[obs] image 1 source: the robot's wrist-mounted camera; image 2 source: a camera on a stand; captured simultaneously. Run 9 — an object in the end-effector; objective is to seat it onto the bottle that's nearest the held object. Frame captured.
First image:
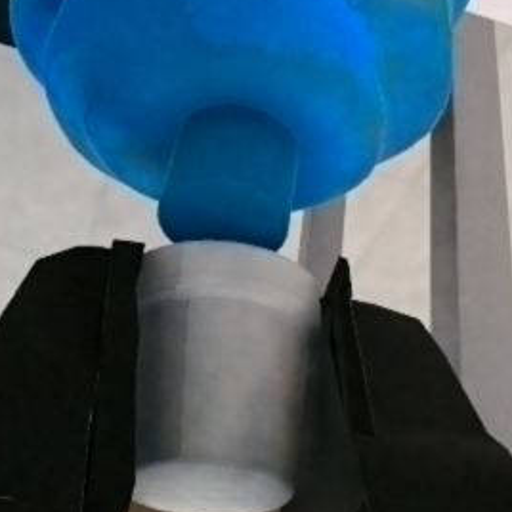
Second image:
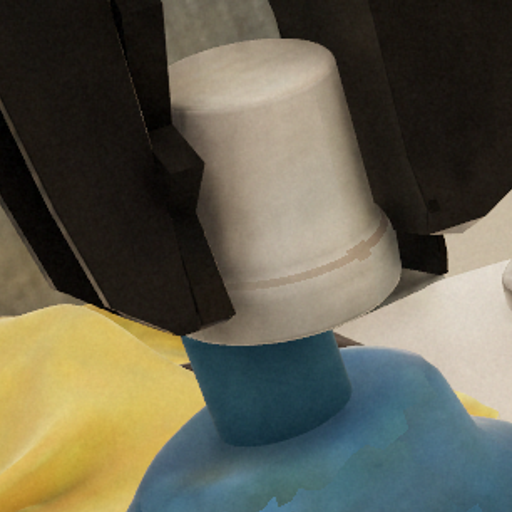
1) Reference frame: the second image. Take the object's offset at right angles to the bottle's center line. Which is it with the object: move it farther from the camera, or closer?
Move it farther from the camera, 7.6 mm.

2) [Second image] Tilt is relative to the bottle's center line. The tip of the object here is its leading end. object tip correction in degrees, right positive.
8

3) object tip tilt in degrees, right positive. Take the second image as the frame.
-8

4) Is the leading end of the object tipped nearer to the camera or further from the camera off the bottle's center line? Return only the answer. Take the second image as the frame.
Further
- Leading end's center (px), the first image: [217, 294]
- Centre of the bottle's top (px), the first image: [221, 226]
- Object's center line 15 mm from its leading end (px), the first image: [210, 412]
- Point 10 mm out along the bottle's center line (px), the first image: [208, 295]
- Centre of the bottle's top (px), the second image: [247, 309]
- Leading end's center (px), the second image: [281, 291]
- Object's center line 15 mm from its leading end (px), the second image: [255, 155]
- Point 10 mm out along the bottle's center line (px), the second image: [217, 224]
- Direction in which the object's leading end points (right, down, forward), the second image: [0.18, 0.88, 0.43]
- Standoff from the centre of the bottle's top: 3.5 mm
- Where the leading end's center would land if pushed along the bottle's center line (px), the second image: [292, 321]
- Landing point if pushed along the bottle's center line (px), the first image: [222, 270]
